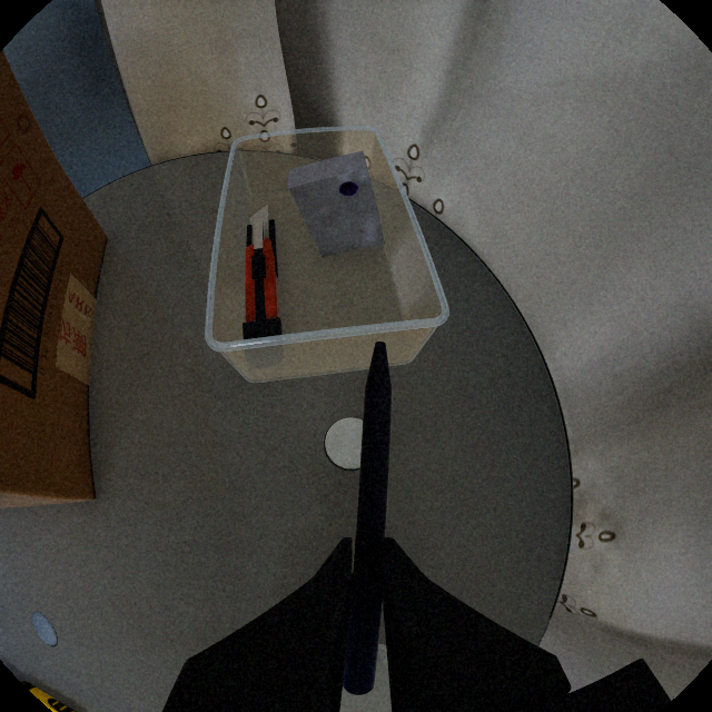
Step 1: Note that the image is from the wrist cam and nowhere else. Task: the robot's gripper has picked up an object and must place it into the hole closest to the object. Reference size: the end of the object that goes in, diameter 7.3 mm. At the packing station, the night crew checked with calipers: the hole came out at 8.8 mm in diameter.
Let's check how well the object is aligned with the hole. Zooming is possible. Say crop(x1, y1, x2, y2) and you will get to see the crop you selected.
crop(160, 120, 490, 450)
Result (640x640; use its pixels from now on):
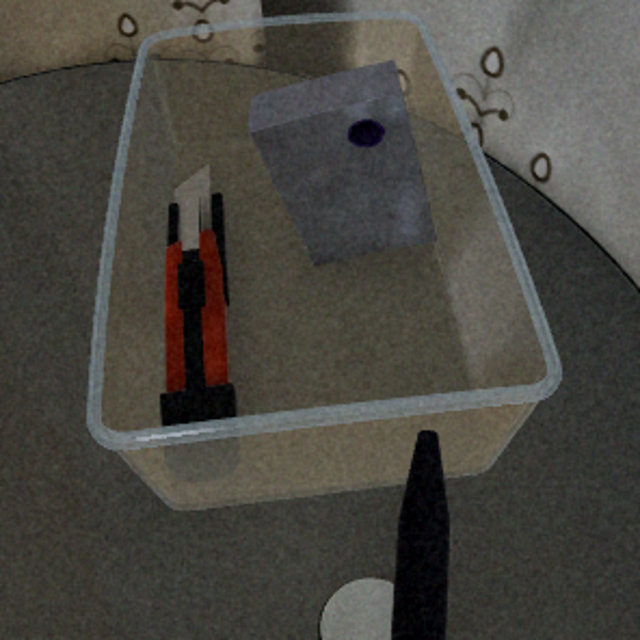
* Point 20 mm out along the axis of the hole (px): (372, 179)
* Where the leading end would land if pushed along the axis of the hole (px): (382, 129)
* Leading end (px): (428, 429)
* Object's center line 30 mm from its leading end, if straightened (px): (448, 580)
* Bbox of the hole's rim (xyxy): [350, 121, 381, 145]
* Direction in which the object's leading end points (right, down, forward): [0.06, -0.93, 0.36]
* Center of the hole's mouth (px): (366, 133)
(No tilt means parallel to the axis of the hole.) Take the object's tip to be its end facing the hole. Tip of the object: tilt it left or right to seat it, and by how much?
Left by 9°
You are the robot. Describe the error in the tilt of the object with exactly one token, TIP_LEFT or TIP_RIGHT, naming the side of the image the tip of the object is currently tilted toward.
TIP_RIGHT
